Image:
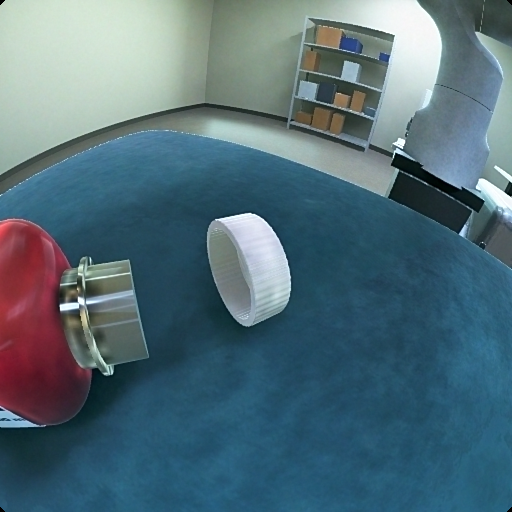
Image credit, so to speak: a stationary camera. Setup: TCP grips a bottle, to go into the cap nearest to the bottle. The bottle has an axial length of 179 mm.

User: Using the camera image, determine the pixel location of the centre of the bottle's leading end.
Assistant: [137, 308]
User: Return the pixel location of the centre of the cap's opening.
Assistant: [227, 274]
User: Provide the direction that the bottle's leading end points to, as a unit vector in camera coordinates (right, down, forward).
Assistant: [0.87, -0.14, 0.47]
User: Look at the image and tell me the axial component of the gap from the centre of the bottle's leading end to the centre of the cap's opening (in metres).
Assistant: 0.034 m
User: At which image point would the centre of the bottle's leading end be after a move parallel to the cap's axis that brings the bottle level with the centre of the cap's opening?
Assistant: [227, 279]
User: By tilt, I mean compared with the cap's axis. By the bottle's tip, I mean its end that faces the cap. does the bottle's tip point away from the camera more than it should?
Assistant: yes
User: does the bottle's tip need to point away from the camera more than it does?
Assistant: no
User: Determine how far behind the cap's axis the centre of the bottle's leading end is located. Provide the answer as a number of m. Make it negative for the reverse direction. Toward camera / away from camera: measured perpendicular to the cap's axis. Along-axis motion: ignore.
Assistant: 0.001
